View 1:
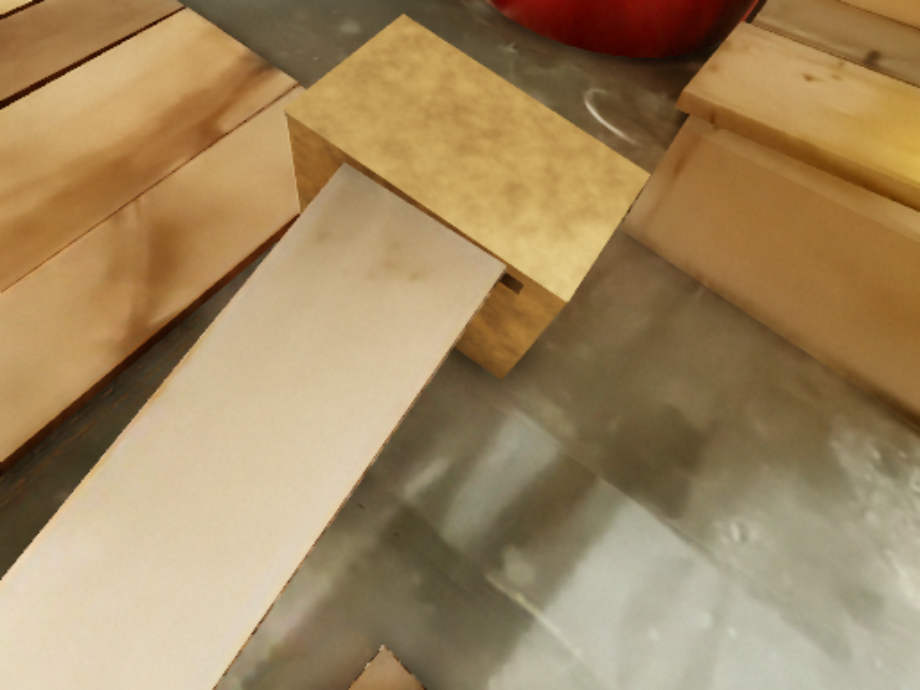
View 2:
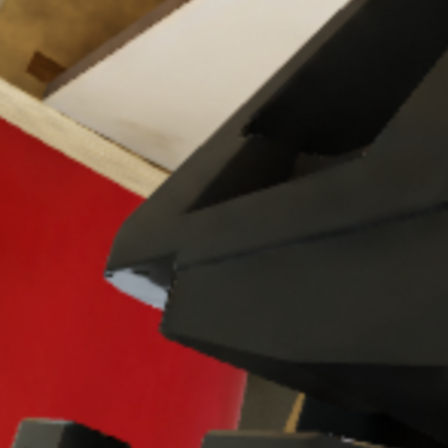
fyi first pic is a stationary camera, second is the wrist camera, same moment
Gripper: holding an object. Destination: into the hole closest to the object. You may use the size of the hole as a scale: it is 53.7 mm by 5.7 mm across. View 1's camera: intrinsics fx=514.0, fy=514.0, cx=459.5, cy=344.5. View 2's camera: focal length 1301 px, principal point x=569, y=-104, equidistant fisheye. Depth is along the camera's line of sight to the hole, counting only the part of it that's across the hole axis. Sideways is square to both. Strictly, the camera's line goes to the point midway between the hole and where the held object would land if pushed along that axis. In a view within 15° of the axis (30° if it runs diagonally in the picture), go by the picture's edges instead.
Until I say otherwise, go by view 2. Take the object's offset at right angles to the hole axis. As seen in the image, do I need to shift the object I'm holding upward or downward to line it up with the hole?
upward

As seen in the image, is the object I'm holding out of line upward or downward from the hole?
downward

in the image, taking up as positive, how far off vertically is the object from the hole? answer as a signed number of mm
-6.7 mm

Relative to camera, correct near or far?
Near

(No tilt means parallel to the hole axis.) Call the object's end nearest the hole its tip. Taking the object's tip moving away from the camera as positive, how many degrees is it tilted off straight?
-4°

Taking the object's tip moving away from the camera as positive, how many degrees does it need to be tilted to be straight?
4°

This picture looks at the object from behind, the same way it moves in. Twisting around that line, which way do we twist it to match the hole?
Clockwise.

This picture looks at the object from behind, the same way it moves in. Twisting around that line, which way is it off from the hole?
Counterclockwise.

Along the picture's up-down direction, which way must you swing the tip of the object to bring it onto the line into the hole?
Upward

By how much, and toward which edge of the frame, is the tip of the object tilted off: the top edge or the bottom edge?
10° toward the bottom edge
